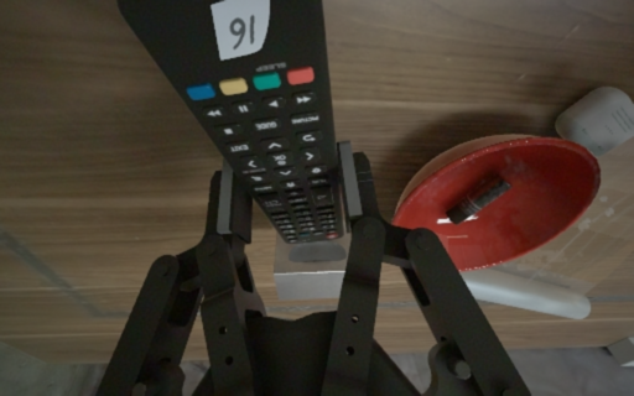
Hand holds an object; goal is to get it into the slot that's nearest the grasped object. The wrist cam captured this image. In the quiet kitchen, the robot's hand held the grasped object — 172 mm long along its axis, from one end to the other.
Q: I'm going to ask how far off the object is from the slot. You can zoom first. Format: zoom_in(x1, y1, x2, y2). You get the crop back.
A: zoom_in(120, 30, 420, 330)
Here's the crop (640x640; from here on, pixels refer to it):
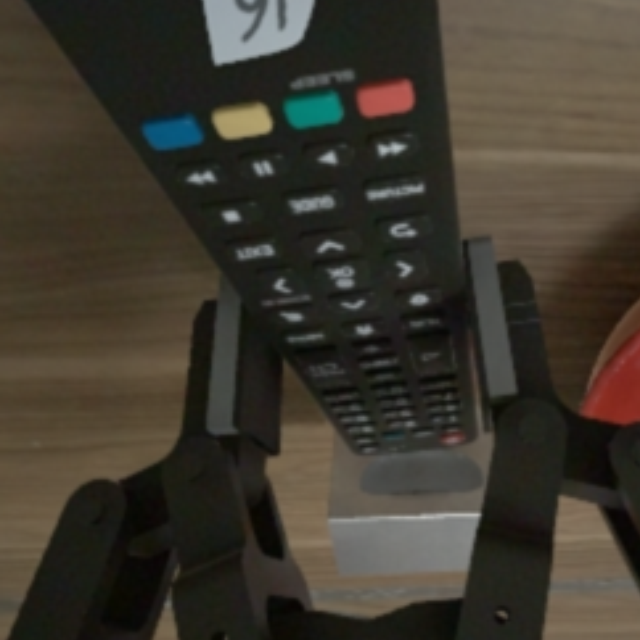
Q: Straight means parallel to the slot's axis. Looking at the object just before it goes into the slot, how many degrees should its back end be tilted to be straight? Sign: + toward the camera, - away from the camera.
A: -16°
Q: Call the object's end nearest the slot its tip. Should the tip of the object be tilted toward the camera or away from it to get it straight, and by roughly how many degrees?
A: Toward the camera, 16°
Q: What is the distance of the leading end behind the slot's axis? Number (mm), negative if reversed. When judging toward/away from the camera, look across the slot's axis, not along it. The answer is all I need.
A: -0.2
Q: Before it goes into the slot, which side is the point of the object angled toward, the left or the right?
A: It's angled toward the right.
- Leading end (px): (415, 436)
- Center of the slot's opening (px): (421, 471)
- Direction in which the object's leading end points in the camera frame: [0.13, 0.50, 0.86]
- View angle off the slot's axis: 35 deg
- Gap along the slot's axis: 21.7 mm
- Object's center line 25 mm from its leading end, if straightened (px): (415, 388)
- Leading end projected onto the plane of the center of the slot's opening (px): (416, 472)
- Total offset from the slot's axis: 1.9 mm
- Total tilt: 17 deg
